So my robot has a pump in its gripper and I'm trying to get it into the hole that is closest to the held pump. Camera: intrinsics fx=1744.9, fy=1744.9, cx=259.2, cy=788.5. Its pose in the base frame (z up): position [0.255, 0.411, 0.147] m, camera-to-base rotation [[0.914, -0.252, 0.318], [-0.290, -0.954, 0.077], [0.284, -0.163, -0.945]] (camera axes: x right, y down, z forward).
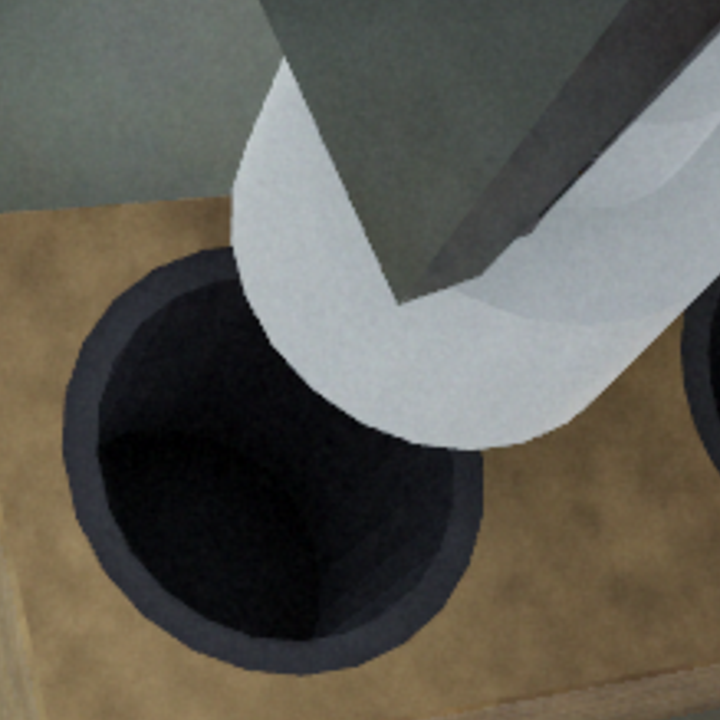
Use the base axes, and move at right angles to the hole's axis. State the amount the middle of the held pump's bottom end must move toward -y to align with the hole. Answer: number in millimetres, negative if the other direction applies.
2.6
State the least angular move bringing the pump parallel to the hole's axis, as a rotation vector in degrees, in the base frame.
[6, 1, 0]
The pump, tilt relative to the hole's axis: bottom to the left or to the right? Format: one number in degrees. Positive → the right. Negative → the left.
3
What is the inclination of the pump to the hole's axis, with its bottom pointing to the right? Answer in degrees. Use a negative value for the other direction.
3
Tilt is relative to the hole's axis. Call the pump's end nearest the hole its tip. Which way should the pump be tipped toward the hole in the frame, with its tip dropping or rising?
rising
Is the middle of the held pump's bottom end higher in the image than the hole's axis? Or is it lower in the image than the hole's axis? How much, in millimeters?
3.2 mm higher
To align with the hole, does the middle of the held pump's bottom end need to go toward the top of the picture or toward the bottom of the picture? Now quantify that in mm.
3.2 mm down
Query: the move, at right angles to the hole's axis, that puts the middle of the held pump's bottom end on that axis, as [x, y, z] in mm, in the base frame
[-2.4, -2.6, 0.0]
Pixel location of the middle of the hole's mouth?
[280, 456]
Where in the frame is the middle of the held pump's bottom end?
[438, 251]
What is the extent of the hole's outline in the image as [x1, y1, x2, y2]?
[97, 276, 452, 641]
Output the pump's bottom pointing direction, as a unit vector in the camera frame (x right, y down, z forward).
[-0.24, 0.25, 0.94]
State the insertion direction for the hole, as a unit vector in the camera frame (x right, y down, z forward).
[-0.28, 0.16, 0.95]
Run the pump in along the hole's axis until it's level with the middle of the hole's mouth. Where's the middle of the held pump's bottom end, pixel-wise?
[300, 416]
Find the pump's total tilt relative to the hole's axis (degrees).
6
